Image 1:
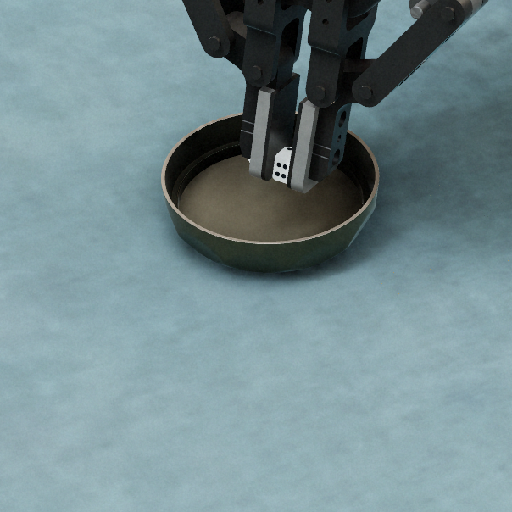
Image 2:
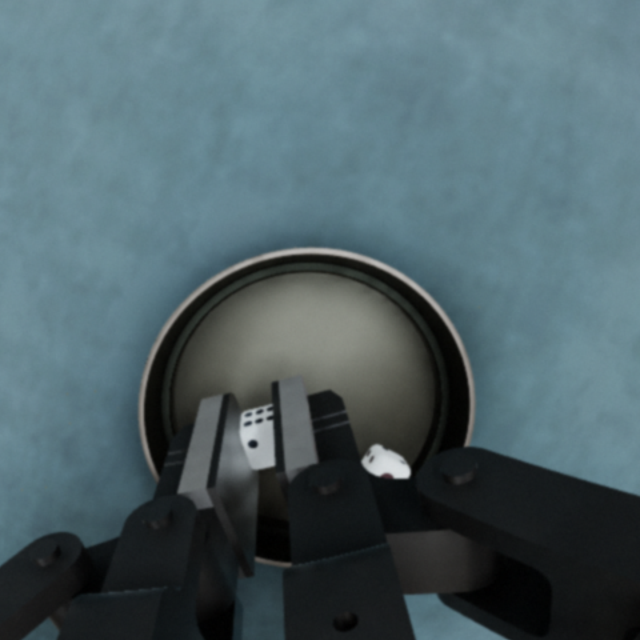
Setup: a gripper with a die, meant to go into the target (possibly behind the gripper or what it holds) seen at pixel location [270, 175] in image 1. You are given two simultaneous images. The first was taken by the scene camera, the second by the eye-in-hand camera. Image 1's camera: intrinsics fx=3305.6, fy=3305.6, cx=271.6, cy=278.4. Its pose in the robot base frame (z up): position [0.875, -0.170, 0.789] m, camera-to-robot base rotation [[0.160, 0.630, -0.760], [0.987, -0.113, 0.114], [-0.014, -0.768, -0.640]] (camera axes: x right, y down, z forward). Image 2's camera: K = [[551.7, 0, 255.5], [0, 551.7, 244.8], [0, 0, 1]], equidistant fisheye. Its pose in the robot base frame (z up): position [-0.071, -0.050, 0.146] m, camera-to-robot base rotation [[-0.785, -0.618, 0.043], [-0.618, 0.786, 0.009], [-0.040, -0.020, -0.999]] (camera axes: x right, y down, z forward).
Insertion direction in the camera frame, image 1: [0.01, 0.77, 0.64]
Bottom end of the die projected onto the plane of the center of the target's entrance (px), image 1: [288, 186]
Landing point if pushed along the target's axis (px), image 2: [267, 419]
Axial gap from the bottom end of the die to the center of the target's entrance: 3.6 mm
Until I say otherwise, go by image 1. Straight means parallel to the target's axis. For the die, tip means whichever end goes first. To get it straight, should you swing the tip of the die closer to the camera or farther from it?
farther
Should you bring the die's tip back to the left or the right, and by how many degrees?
The right, 9°
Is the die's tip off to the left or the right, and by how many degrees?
The left, 9°
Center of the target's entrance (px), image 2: [309, 421]
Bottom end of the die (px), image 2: [266, 423]
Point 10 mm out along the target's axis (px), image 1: [269, 154]
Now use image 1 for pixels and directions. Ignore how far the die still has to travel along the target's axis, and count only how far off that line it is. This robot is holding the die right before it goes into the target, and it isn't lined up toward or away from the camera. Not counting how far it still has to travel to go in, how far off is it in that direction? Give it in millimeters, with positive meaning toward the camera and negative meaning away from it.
+7.3 mm
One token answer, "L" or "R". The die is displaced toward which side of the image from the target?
R
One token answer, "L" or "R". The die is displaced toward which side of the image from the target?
R
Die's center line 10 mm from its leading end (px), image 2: [266, 447]
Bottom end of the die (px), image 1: [288, 179]
